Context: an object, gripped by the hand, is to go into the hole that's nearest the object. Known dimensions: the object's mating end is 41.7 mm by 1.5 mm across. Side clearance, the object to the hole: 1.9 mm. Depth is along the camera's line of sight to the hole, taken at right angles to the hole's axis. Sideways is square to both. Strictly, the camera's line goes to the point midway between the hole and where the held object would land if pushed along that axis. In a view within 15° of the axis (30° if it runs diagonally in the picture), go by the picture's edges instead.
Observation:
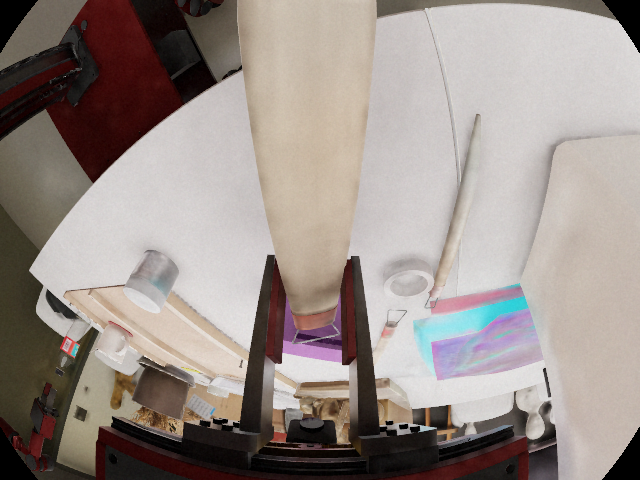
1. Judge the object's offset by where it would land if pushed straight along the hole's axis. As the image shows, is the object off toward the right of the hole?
No
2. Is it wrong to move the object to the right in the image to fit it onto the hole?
No
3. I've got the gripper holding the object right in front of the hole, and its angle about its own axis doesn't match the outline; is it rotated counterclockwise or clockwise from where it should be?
It's rotated 20° counterclockwise from where it should be.
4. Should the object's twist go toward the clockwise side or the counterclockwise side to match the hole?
clockwise
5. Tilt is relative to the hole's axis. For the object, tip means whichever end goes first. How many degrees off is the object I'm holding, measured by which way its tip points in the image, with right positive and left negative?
5°
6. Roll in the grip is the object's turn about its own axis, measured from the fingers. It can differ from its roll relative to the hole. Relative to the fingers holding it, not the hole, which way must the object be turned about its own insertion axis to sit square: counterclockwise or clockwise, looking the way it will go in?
Clockwise
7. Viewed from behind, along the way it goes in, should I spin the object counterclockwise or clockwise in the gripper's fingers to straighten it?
clockwise
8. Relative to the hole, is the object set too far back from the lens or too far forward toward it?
Too far forward toward the lens, 5 mm.
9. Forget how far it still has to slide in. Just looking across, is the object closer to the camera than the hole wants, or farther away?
closer
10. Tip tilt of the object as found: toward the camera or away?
As found, the tip is tilted 10° away from the camera.
